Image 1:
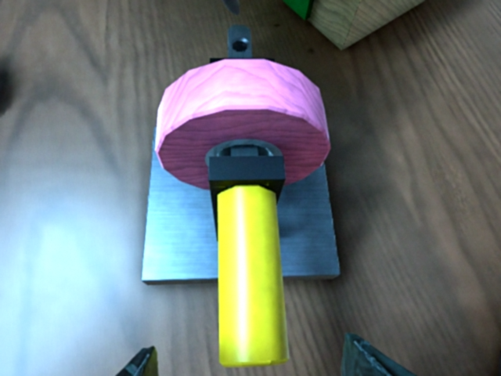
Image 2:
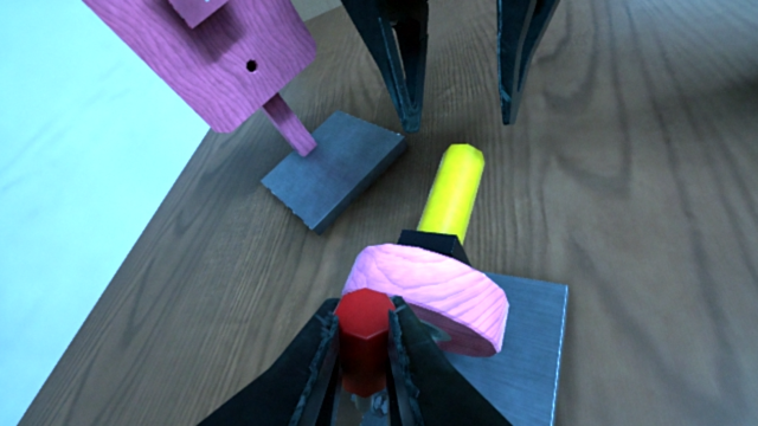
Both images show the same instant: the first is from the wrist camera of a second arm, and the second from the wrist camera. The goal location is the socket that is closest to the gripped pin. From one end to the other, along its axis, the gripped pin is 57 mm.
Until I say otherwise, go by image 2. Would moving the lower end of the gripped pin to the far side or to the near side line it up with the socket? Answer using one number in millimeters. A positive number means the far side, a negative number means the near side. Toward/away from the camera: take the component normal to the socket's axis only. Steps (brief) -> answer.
Image 2: leading end at (363, 410), socket at (380, 403)
Image 1: leading end at (237, 12), socket at (239, 44)
Let g be the gap along the axis, d the offset away from image 2's camera, and s the offset downward in image 2
s ≈ 4.1 mm
In image 2 it looks 4.8 mm out along the axis: 0.43 g + 0.9 d - 0.03 s = 4.8
In image 1 it looks 12.8 mm out along the axis: 0.73 g + 0.06 d + 0.68 s = 12.8
Solving: g = 13.8 mm, d = -1.1 mm
So: 1.1
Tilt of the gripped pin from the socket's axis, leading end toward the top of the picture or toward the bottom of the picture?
Down
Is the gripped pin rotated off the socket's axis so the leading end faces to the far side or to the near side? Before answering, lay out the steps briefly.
Leading end at (363, 410)
50 mm back along its center line: (365, 327)
If it were straight, that would be at (273, 378)
The difference has a component of 51.3 px to the near side
At about 3.2 px/mm, that's 51.3 / 3.2 = 16.0 mm
Its back end leans asin(16.0 / 50) = 19° that way, so its leading end points to the far side
So: Far side
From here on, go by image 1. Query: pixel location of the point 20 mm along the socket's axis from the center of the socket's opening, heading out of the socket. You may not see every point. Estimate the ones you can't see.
(241, 6)
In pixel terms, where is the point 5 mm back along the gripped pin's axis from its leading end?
(234, 6)
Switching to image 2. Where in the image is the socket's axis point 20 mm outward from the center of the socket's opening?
(356, 393)
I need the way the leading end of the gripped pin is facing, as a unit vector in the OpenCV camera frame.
[-0.04, 0.79, 0.61]
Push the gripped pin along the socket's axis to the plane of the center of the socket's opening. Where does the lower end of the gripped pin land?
(379, 416)
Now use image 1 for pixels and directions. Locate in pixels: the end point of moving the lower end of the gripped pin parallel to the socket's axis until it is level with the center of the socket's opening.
(236, 38)
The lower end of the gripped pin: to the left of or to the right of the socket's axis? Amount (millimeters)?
1.5 mm left
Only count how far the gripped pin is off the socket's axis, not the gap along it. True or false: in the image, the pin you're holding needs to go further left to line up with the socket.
False
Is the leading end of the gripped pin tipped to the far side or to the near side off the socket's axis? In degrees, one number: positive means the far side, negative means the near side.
24
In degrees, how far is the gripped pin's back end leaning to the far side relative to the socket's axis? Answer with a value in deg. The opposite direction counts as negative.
-24
